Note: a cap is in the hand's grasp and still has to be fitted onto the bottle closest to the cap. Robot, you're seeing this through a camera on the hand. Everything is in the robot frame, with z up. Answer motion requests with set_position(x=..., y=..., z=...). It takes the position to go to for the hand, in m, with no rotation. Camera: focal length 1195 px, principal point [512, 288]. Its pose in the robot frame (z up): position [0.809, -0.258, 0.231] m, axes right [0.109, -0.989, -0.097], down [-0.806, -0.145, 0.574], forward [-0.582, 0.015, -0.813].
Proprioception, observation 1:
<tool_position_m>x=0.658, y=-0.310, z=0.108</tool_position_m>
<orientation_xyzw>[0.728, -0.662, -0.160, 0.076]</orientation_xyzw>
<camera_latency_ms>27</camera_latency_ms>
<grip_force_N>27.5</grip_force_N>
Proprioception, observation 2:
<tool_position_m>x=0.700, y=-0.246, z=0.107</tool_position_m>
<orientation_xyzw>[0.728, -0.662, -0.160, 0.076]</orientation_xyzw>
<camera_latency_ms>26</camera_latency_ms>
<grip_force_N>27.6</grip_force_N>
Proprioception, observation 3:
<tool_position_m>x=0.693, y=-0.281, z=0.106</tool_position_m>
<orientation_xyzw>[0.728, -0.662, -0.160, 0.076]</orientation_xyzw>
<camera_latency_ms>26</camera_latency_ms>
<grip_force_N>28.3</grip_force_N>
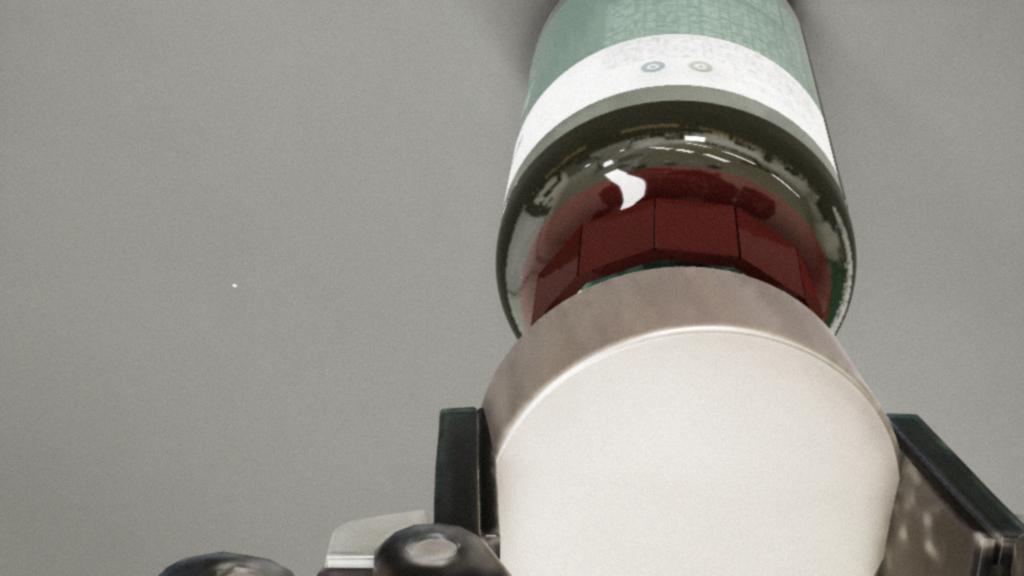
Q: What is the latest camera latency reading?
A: 26 ms
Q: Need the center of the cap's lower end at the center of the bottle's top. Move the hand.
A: set_position(x=0.687, y=-0.283, z=0.084)
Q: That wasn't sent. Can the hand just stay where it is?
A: set_position(x=0.693, y=-0.281, z=0.106)
